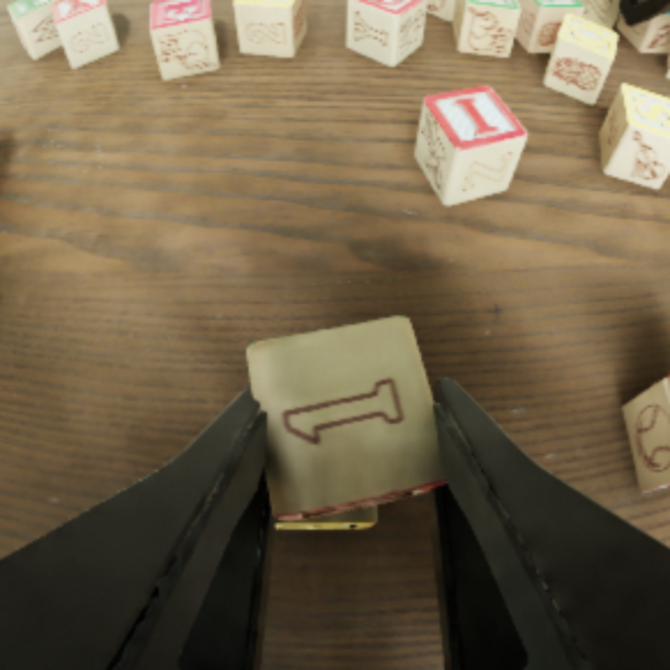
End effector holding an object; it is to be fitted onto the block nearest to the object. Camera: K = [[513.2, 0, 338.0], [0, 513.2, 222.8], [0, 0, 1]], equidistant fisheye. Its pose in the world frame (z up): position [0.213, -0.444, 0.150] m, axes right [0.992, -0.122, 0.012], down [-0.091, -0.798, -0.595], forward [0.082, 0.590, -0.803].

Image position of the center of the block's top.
(309, 460)

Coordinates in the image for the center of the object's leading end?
(342, 442)

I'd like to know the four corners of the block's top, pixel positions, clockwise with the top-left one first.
(248, 397), (369, 396), (376, 522), (245, 524)

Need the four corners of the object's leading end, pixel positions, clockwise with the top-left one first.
(265, 389), (390, 366), (423, 493), (289, 521)

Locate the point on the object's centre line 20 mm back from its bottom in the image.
(345, 423)

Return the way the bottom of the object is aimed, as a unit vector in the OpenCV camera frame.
[-0.02, 0.57, 0.82]

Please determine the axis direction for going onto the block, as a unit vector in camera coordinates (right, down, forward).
[-0.01, 0.60, 0.80]

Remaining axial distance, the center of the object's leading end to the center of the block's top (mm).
Hard to tell from nearly end-on: roughly 2 to 15 mm. A look from the side would settle it.

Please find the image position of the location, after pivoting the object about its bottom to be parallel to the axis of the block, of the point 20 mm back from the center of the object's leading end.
(344, 419)

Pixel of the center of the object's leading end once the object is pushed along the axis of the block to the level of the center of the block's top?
(341, 449)

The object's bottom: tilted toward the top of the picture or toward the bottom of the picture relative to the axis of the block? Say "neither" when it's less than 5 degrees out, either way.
neither

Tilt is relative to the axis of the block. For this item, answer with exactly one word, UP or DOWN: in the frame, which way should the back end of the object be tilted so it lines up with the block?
UP

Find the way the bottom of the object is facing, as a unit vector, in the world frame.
[0.00, 0.04, -1.00]

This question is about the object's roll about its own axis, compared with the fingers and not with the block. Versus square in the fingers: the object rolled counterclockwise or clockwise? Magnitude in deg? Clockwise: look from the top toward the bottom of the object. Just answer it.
12.1 degrees counterclockwise

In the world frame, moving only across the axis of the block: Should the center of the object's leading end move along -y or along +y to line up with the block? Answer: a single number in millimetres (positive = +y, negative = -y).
-1.6

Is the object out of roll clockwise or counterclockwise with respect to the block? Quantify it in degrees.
10.0 degrees counterclockwise

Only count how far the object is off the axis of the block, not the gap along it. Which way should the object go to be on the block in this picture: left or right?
left

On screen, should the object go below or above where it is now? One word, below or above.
below

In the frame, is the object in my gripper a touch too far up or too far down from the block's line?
up

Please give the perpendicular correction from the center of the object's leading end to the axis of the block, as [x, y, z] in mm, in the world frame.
[-7.6, -1.6, 0.0]
